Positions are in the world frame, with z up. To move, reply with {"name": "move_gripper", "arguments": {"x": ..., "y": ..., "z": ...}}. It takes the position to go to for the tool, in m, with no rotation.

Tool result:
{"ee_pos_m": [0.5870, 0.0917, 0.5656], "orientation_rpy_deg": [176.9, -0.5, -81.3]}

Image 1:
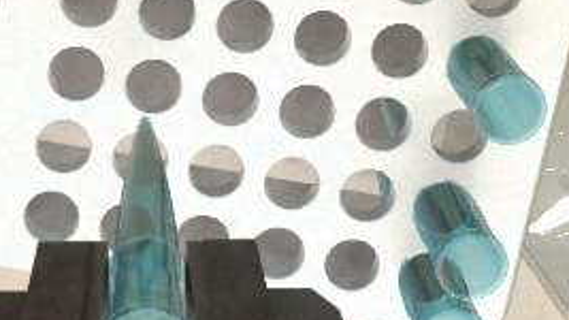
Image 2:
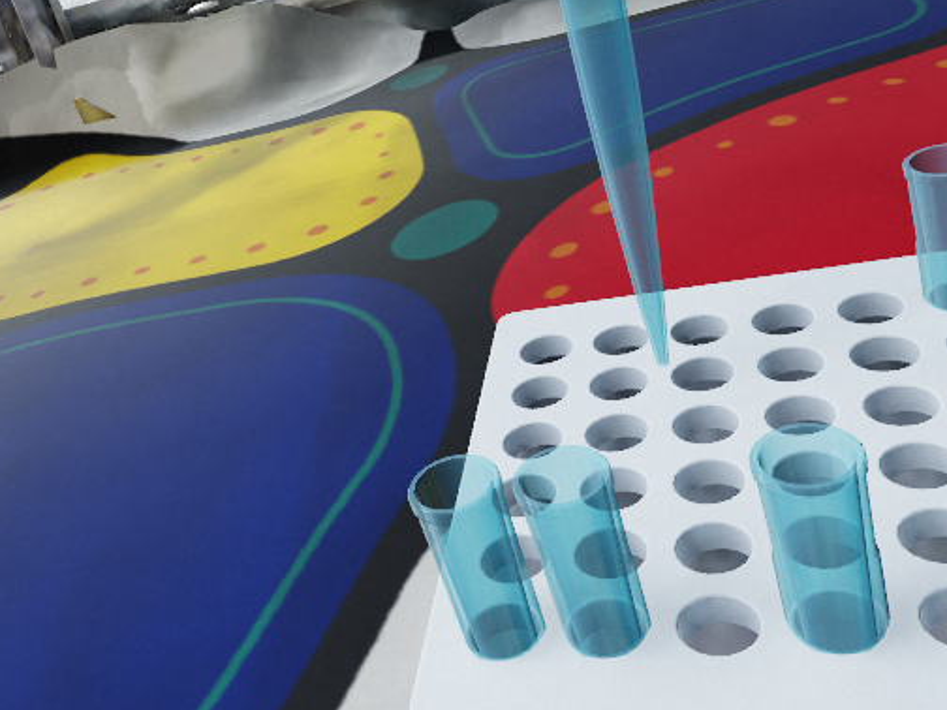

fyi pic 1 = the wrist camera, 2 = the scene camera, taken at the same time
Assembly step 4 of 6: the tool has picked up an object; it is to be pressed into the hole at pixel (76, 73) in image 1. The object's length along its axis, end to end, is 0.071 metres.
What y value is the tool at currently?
0.0917 m

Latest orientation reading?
[176.9, -0.5, -81.3]
